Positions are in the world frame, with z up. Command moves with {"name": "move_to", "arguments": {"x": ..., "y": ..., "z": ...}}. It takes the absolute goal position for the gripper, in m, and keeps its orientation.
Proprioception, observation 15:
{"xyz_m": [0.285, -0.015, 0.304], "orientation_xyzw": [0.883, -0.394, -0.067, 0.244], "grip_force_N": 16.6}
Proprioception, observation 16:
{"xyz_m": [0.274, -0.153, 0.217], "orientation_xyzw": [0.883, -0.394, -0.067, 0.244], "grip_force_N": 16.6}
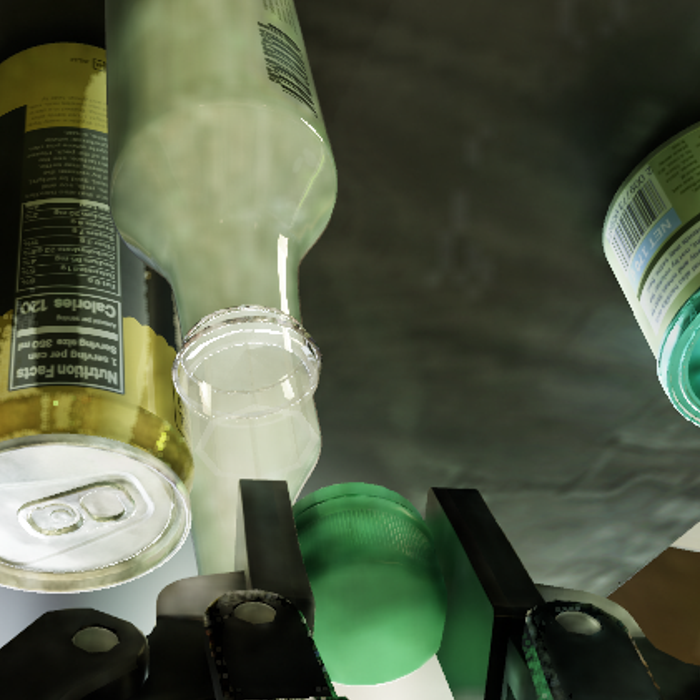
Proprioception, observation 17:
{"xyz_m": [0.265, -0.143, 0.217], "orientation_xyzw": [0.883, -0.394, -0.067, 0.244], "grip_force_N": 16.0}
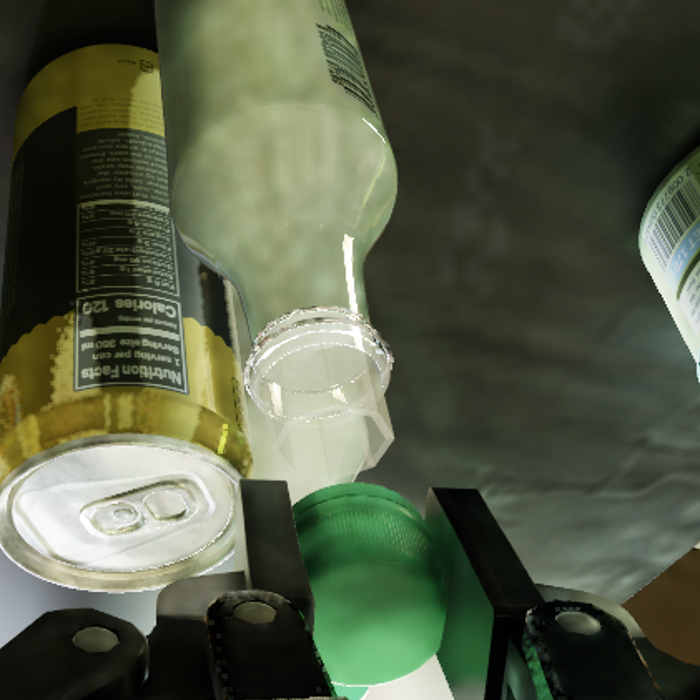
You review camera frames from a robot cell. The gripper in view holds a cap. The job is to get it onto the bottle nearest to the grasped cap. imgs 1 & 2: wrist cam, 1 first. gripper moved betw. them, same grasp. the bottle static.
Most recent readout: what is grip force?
16.0 N

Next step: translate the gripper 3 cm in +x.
{"name": "move_to", "arguments": {"x": 0.295, "y": -0.143, "z": 0.217}}

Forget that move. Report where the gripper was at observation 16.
[0.274, -0.153, 0.217]
